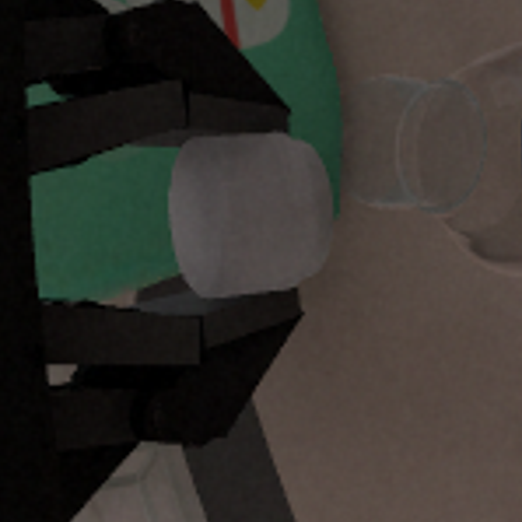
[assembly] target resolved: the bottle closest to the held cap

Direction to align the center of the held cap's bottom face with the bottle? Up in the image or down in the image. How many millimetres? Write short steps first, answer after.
Leading end at (299, 208), bottle at (377, 140)
Gap along the axis ≈ 7.3 mm
Pushed straight on, it lands at (327, 208)
Its miss has a component of 70.4 px down in the image
Scale that way ≈ 4.84 px/mm
Offset = 70.4 / 4.84 = 14.5 mm
=> 14.5 mm up

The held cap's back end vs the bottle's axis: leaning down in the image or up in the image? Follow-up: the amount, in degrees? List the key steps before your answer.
Leading end at (299, 208)
20 mm back along its center line: (213, 216)
If it were straight, that would be at (214, 207)
The difference has a component of 8.4 px down in the image
At about 5.13 px/mm, that's 8.4 / 5.13 = 1.6 mm
Its back end leans asin(1.6 / 20) = 5° that way, so its leading end points up in the image
=> 5° down

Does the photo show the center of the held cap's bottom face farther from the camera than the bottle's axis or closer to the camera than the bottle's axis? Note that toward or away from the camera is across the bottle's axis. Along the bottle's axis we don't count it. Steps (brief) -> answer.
Leading end at (299, 208), bottle at (377, 140)
Gap along the axis ≈ 7.3 mm
Pushed straight on, it lands at (327, 208)
Its miss has a component of 45.8 px farther from the camera
Scale that way ≈ 2.67 px/mm
Offset = 45.8 / 2.67 = 17.2 mm
=> Farther

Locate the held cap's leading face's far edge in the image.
(268, 204)

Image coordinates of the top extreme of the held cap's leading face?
(298, 138)

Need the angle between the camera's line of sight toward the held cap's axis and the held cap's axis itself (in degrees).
61

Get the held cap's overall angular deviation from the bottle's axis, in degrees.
5
